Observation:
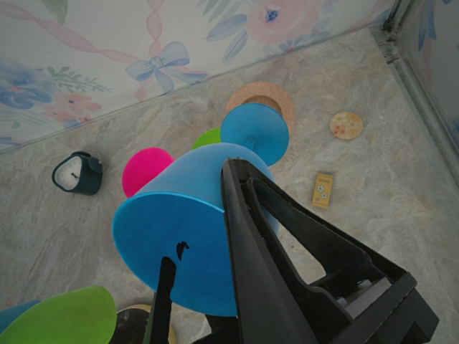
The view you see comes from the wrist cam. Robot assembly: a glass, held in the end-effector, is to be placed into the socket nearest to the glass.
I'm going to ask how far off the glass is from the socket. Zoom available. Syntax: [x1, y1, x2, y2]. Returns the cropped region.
[100, 30, 380, 310]
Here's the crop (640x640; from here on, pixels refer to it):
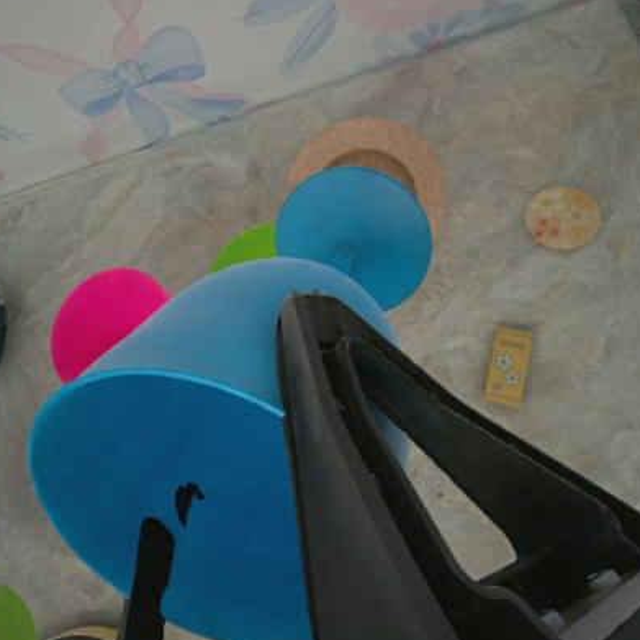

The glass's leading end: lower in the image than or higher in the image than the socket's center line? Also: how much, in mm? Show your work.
Leading end at [350, 246], socket at [363, 204]
Gap along the axis ≈ 151.5 mm
Pushed straight in, it lands at [355, 199]
Its miss has a component of 4.6 px toward the top of the picture
Scale that way ≈ 1.36 px/mm
Offset = 4.6 / 1.36 = 3.4 mm
Final answer: 3.4 mm higher

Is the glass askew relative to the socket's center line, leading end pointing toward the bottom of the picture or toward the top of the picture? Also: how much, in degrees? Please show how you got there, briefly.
Leading end at [350, 246]
50 mm back along its center line: [326, 291]
If it were straight, that would be at [347, 275]
The difference has a component of 17.1 px toward the bottom of the picture
At about 2.45 px/mm, that's 17.1 / 2.45 = 7.0 mm
Its rear end leans asin(7.0 / 50) = 8° that way, so its leading end points toward the top of the picture
Final answer: 8 degrees up

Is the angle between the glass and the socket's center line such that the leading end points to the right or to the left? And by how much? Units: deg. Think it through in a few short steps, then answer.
Leading end at [350, 246]
50 mm back along its center line: [326, 291]
If it were straight, that would be at [347, 275]
The difference has a component of 21.3 px to the left
At about 2.56 px/mm, that's 21.3 / 2.56 = 8.3 mm
Its rear end leans asin(8.3 / 50) = 10° that way, so its leading end points to the right
Final answer: 10 degrees right
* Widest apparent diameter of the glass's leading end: 158 px
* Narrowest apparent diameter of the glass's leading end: 147 px
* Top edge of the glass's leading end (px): [351, 165]
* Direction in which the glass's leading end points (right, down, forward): [0.28, -0.48, 0.83]
